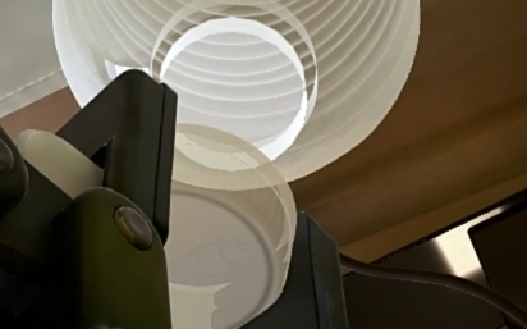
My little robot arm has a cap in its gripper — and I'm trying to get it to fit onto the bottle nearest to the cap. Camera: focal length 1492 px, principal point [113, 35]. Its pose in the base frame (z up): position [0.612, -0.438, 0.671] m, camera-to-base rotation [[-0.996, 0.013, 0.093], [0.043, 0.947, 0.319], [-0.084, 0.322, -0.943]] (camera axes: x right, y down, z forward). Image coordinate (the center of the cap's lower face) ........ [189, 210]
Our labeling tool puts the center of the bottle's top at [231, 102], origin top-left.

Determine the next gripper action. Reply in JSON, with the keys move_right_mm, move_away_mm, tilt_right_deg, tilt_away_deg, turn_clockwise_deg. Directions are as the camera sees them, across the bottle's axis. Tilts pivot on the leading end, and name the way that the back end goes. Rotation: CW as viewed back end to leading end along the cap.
{"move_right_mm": 4.9, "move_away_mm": -5.8, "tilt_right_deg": 5, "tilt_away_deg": -12, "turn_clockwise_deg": 0}
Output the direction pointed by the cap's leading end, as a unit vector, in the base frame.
[-0.10, -0.20, -0.97]
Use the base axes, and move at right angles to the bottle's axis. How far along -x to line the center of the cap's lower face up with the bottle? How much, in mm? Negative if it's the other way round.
5.3
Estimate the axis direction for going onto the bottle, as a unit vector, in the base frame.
[0.00, 0.00, -1.00]
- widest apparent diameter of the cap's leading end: 213 px
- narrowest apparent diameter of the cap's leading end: 168 px
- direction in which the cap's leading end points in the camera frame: [0.17, -0.51, 0.85]
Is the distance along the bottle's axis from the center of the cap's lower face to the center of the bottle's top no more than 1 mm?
no
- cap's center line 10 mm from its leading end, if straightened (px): [186, 245]
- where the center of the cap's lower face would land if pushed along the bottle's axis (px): [195, 137]
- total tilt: 13°
